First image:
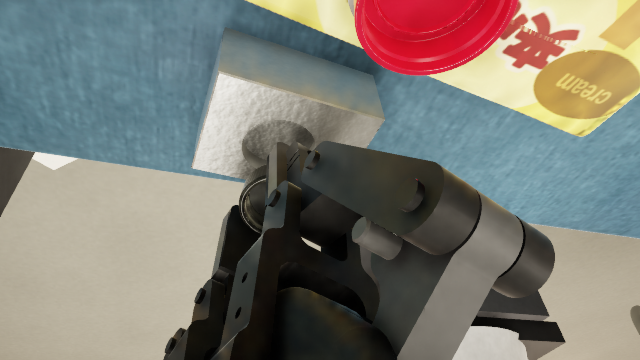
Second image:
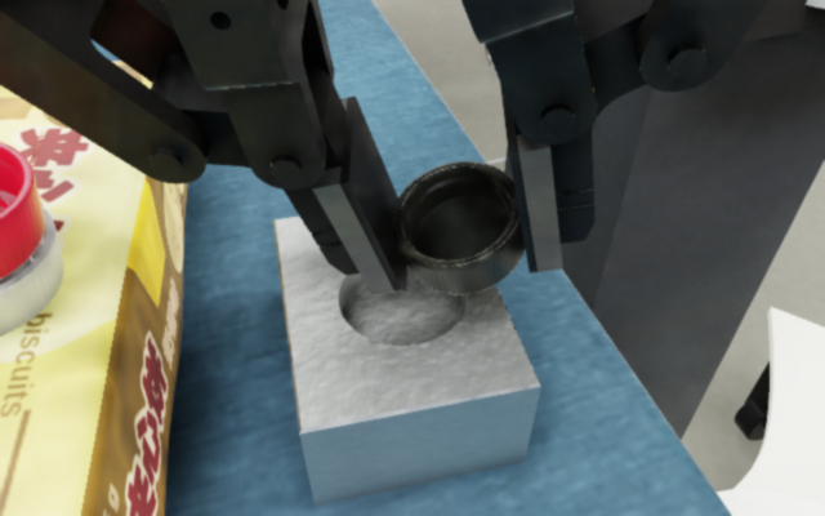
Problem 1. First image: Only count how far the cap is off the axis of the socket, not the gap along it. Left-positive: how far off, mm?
1 mm
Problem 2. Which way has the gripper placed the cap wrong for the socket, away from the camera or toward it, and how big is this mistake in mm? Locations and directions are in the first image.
Away from the camera, 16 mm.
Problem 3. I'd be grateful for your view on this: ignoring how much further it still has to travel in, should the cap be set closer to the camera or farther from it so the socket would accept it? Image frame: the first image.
closer
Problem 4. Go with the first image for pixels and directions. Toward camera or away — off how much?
16 mm away from the camera.
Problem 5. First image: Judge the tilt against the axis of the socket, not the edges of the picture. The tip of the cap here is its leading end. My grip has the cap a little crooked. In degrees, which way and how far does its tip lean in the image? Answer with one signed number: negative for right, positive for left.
-2.8°
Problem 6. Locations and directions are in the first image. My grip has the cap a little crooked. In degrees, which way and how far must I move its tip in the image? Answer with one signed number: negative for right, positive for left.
2.8°
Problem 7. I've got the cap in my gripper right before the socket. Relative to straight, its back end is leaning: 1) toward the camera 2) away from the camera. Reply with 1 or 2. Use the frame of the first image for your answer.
1
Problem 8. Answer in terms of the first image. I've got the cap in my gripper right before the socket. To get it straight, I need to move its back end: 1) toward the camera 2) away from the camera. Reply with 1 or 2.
2
